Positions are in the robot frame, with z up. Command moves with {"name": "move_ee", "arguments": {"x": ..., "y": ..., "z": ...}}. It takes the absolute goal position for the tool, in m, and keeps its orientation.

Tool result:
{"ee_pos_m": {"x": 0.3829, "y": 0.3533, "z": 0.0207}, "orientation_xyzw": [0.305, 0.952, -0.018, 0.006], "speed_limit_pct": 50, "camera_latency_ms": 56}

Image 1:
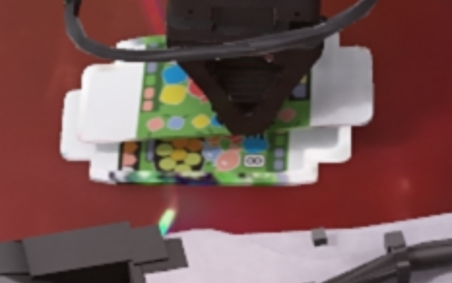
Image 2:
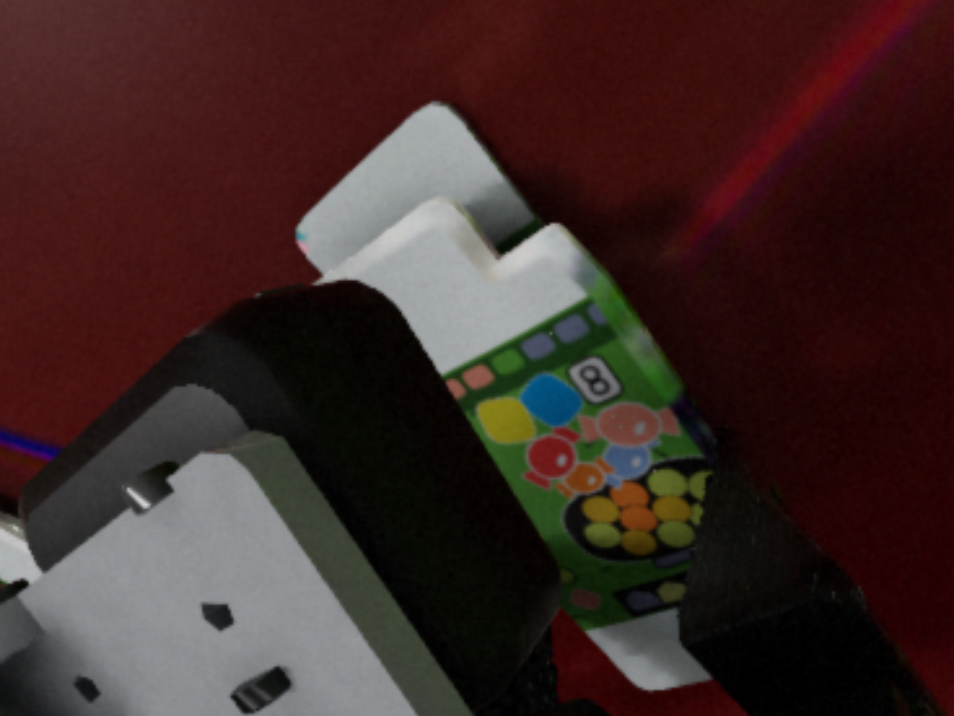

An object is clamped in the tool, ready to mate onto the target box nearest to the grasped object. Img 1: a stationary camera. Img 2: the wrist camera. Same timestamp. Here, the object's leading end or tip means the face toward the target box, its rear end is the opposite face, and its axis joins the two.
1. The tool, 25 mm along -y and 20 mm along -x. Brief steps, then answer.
Now at {"x": 0.3829, "y": 0.3533, "z": 0.0207}
Move by {"x": -0.0200, "y": -0.0250, "z": 0.0000}
x: 0.3829 - 0.0200 = 0.3629
y: 0.3533 - 0.0250 = 0.3283
z: 0.0207 + 0.0000 = 0.0207
So: {"name": "move_ee", "arguments": {"x": 0.3629, "y": 0.3283, "z": 0.0207}}

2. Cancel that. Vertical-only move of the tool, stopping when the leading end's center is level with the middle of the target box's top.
{"name": "move_ee", "arguments": {"x": 0.3829, "y": 0.3533, "z": -0.0001}}
